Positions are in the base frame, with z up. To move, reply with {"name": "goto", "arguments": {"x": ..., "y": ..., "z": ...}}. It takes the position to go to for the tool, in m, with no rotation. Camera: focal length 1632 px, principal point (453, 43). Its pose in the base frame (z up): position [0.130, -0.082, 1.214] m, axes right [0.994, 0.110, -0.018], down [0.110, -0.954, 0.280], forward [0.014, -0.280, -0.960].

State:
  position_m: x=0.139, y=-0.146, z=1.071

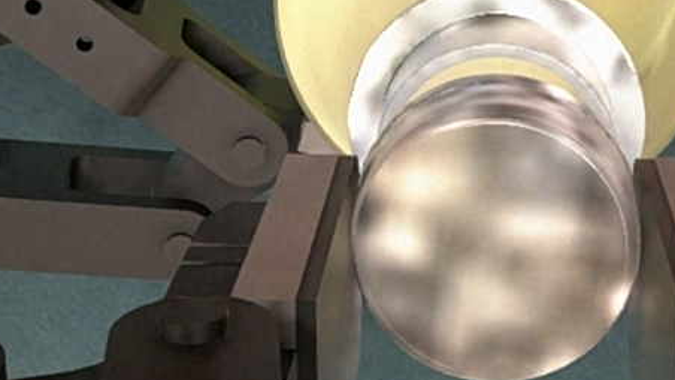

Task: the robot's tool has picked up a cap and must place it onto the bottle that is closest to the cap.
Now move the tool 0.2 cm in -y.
{"name": "goto", "arguments": {"x": 0.139, "y": -0.148, "z": 1.071}}
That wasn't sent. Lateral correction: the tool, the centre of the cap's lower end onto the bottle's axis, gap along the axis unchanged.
{"name": "goto", "arguments": {"x": 0.139, "y": -0.142, "z": 1.071}}
